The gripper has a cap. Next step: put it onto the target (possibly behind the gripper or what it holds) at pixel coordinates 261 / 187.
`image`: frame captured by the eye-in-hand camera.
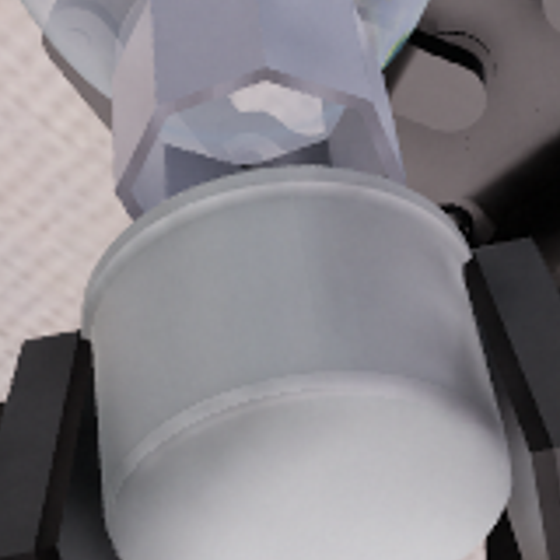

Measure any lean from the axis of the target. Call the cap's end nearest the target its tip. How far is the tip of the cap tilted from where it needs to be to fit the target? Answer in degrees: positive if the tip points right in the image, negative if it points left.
-2°
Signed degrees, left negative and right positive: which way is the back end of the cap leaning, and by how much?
+2°
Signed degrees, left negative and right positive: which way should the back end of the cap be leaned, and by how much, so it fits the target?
-2°
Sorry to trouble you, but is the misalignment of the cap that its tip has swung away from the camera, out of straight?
No
